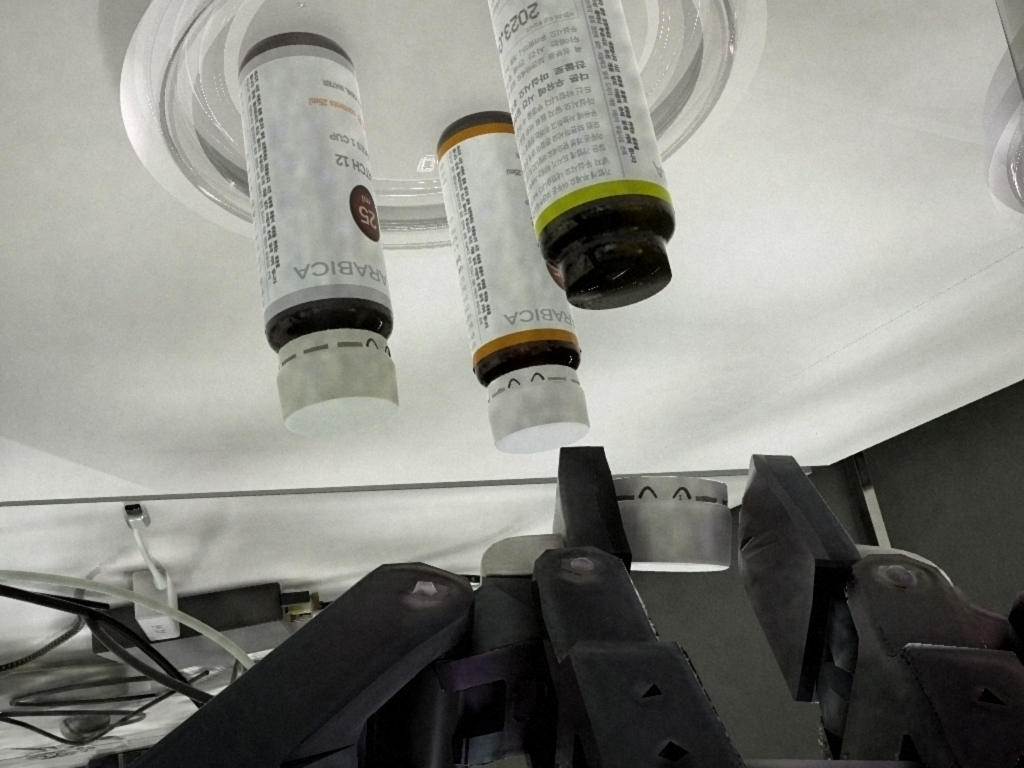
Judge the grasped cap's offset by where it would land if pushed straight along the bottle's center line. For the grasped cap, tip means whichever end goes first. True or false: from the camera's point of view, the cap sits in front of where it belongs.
False
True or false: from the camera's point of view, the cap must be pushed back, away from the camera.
False
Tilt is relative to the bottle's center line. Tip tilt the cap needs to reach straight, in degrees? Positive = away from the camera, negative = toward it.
+4°
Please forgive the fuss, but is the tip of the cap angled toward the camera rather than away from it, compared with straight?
Yes
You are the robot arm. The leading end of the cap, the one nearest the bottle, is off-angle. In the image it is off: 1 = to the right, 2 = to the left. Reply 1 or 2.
1
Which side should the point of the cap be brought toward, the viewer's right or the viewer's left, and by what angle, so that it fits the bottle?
The viewer's left, 13°
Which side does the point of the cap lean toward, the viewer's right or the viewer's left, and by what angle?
The viewer's right, 13°
